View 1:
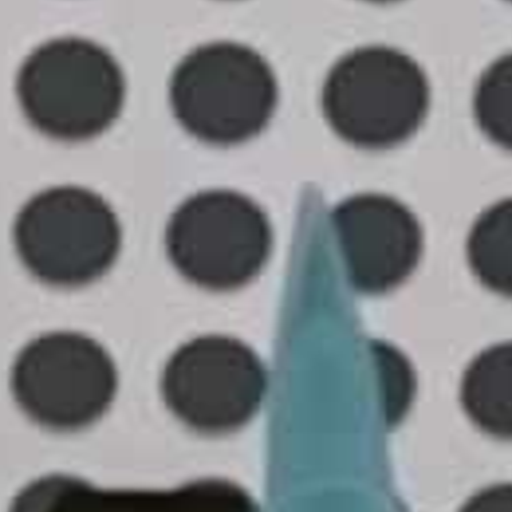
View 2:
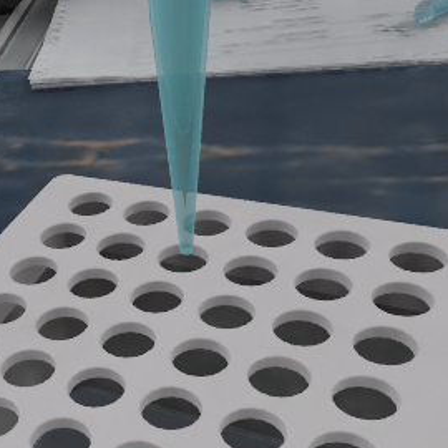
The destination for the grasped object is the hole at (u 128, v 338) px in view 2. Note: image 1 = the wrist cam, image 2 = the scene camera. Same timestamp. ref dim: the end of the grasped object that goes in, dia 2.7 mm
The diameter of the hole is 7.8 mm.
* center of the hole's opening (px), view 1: [219, 242]
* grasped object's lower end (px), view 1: [311, 193]
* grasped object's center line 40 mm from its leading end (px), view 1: [326, 442]
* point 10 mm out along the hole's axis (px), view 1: [219, 283]
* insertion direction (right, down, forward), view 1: [-0.05, -0.18, 0.98]
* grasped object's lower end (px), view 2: [186, 251]
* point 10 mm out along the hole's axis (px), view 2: [125, 281]
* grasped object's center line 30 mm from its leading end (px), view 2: [180, 23]
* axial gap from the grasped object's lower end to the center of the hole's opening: 11.6 mm
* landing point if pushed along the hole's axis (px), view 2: [184, 319]
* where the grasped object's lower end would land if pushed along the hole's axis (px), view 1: [305, 150]
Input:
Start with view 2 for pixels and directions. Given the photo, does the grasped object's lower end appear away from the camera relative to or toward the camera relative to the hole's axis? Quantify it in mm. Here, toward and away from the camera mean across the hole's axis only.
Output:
away, 4.0 mm
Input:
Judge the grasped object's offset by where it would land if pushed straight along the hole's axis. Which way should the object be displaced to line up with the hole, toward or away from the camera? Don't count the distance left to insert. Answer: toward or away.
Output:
toward
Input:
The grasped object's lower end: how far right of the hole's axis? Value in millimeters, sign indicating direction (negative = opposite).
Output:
8.0
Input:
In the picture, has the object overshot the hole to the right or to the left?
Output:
It has overshot to the right.
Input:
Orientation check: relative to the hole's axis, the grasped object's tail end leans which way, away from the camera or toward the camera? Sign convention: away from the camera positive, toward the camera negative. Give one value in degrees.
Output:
-4
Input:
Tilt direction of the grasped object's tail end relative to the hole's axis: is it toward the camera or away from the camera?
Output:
toward
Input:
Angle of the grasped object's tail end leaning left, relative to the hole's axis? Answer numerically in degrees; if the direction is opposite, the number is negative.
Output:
2
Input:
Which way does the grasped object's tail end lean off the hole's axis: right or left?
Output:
left
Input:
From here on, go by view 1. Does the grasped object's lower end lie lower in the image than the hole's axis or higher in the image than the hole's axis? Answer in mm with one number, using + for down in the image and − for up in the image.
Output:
-6.5
